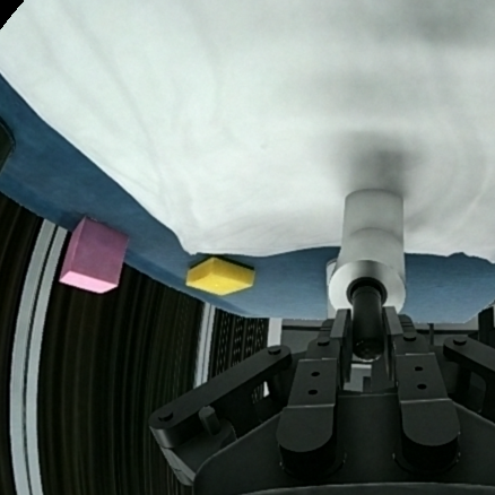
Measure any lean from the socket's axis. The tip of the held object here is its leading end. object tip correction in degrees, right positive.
6
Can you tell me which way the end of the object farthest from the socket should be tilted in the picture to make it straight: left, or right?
Left
